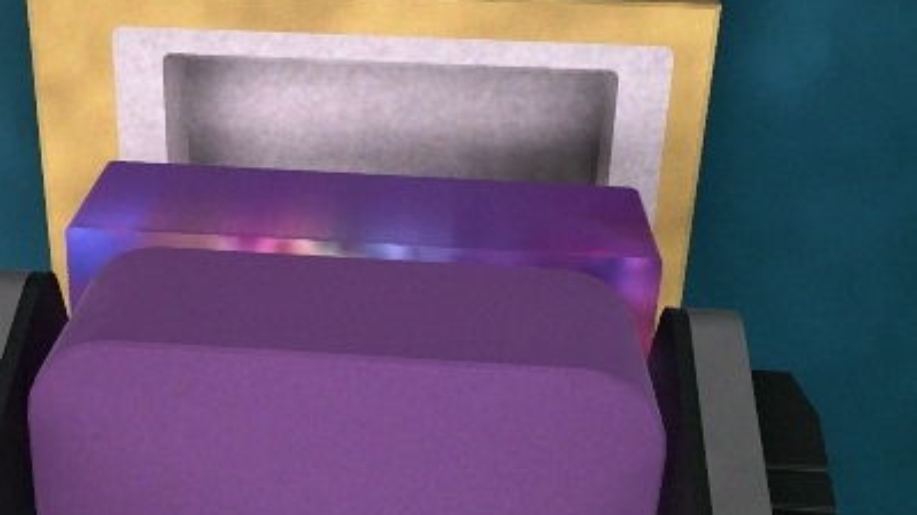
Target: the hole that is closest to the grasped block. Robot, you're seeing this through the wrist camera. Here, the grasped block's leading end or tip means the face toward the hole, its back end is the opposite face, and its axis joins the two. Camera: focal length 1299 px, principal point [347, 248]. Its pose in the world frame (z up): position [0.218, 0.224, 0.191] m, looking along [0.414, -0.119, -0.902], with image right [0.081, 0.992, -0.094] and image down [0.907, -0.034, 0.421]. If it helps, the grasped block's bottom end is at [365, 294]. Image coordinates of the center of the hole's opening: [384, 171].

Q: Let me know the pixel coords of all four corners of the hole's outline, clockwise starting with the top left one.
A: [161, 52], [620, 70], [597, 284], [171, 262]
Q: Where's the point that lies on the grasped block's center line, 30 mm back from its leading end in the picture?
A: [347, 431]
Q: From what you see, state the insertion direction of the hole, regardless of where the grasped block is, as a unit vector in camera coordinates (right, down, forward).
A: [0.09, -0.42, 0.90]
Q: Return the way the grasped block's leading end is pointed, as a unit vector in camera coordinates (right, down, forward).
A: [0.07, -0.42, 0.91]
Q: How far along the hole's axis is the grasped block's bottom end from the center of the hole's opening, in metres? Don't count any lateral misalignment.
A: 0.033 m
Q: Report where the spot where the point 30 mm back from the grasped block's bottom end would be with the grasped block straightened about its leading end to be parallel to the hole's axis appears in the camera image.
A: [341, 431]
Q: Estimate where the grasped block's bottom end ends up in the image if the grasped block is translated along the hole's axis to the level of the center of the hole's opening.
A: [384, 189]
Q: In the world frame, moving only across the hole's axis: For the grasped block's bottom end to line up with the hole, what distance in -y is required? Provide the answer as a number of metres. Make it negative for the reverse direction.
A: 0.000
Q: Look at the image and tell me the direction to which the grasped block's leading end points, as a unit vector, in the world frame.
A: [0.00, -0.02, -1.00]
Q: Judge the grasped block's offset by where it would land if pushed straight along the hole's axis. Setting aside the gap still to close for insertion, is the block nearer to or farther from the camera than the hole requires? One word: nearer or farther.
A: farther
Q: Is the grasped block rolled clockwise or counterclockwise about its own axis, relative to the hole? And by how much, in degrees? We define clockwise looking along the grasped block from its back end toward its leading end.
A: clockwise, 1°
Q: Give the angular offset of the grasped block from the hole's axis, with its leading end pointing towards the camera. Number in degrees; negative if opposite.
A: 0
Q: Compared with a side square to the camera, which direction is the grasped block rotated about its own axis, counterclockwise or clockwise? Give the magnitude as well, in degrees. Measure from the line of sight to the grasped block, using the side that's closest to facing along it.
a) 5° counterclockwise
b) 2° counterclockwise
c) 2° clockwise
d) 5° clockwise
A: a
